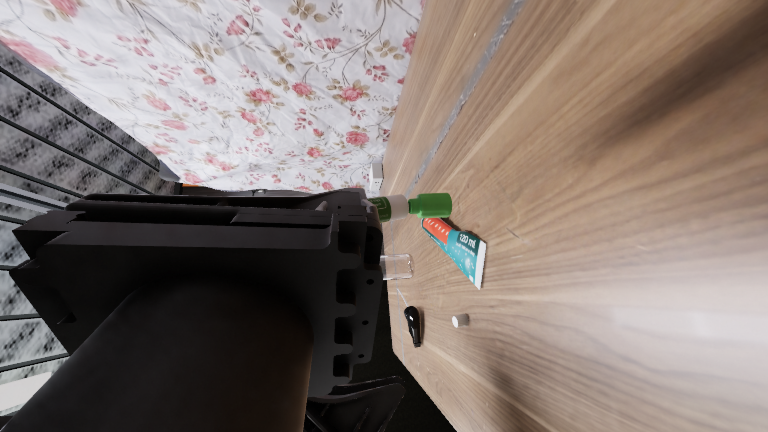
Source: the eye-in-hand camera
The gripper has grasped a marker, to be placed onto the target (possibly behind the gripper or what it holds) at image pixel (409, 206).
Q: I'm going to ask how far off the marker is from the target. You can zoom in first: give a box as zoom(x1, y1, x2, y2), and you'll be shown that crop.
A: zoom(330, 160, 430, 260)
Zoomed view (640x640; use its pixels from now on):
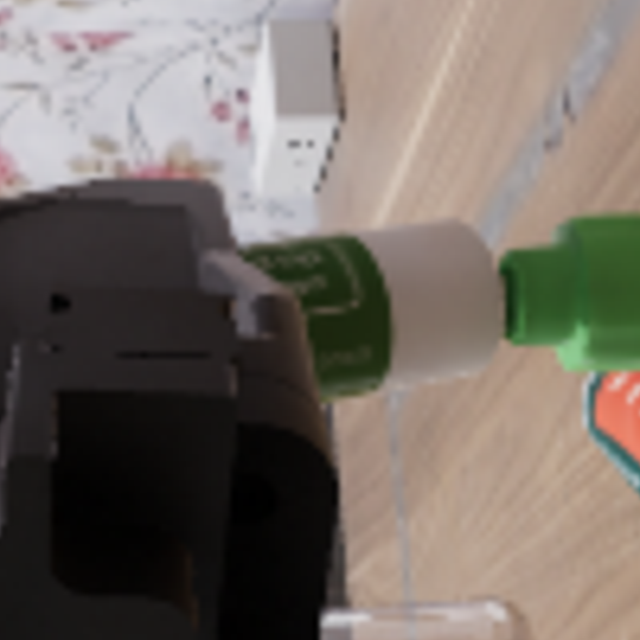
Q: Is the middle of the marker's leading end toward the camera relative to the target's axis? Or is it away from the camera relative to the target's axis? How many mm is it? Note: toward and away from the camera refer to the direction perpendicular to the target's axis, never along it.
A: Unclear from this view: somewhere between 1 mm away and 13 mm away. A closer look or another angle would help.
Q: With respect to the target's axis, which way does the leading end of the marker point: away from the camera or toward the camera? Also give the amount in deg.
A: Away, 20°
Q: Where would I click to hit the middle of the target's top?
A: (507, 297)
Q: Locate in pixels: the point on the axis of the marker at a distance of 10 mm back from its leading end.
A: (383, 309)
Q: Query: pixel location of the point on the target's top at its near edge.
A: (520, 296)
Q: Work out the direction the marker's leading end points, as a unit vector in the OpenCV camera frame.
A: [0.87, -0.15, 0.47]
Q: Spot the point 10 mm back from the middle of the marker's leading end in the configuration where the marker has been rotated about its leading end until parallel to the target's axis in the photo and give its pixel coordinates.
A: (371, 299)
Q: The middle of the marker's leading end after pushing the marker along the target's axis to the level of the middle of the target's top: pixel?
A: (500, 294)
